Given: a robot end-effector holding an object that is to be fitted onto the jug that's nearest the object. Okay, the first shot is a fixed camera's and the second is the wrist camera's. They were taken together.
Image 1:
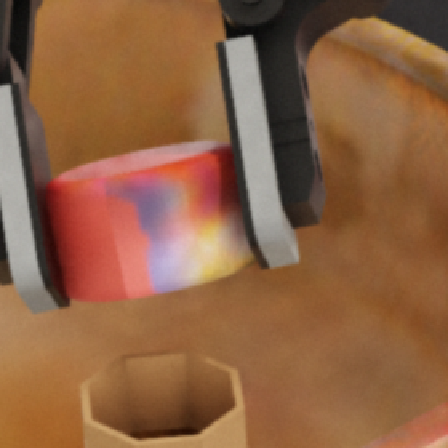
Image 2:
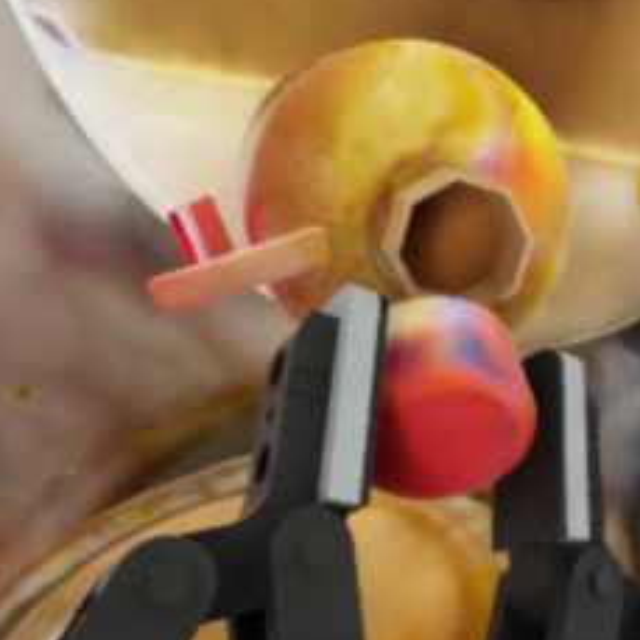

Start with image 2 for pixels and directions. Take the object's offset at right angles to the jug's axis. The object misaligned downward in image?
Yes

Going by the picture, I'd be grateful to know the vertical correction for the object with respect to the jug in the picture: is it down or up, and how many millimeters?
Up, 21.6 mm

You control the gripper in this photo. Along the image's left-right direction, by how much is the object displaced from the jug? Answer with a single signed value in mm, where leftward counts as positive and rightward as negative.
+10.3 mm

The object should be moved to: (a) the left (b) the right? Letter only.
b

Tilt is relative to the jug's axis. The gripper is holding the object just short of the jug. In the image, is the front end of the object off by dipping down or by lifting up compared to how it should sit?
up

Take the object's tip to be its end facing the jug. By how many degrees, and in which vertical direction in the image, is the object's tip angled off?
26.1° up
